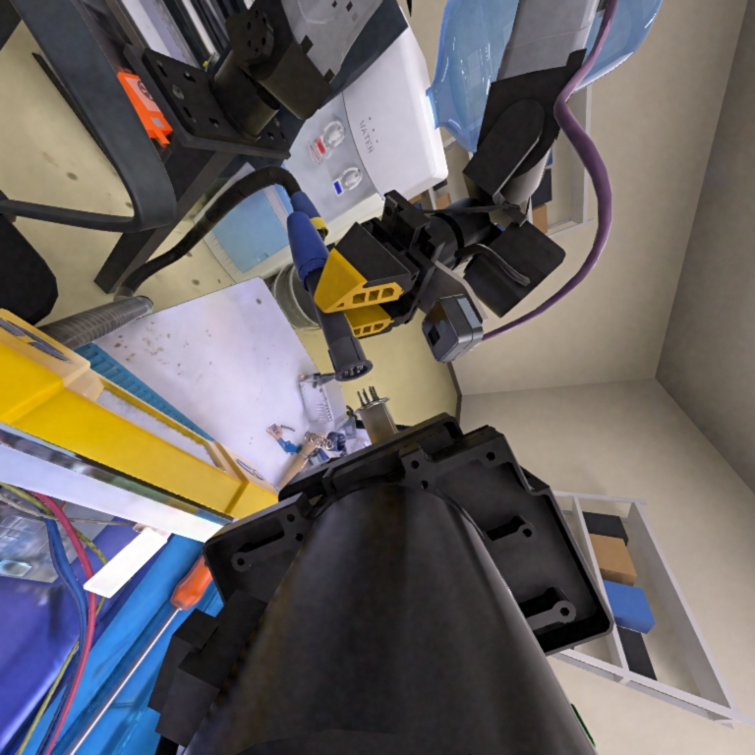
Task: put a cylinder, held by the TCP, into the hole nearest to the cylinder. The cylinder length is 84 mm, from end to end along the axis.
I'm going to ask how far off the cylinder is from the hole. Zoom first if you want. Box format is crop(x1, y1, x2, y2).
crop(310, 340, 430, 460)
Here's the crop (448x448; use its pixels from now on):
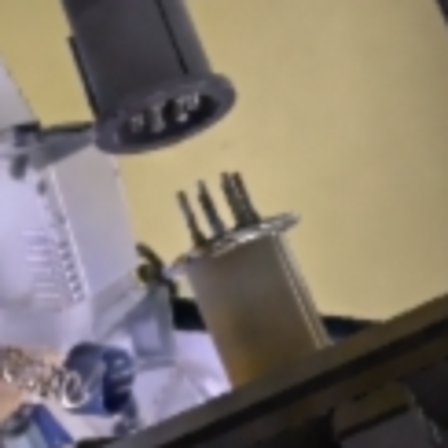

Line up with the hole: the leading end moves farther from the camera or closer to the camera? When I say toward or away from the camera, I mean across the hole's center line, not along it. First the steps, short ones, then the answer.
Leading end at [206, 184], hole at [167, 121]
Gap along the axis ≈ 13.8 mm
Pushed straight in, it lands at [183, 122]
Its miss has a component of 6.6 px farther from the camera
Scale that way ≈ 1.69 px/mm
Offset = 6.6 / 1.69 = 3.9 mm
Answer: Closer

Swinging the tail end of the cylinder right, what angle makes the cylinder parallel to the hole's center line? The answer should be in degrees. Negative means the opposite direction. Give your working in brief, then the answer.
Leading end at [206, 184]
30 mm back along its center line: [265, 326]
If it were straight, that would be at [259, 327]
The difference has a component of 5.7 px right
At about 5.27 px/mm, that's 5.7 / 5.27 = 1.1 mm
Its tail end leans asin(1.1 / 30) = 2° that way, so its leading end points left
Answer: -2

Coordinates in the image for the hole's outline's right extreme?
[217, 103]

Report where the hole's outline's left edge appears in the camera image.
[116, 140]

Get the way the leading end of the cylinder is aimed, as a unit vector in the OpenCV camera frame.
[-0.39, -0.90, 0.22]

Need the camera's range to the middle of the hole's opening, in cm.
16.9 cm

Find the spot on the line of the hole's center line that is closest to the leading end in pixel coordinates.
[190, 184]
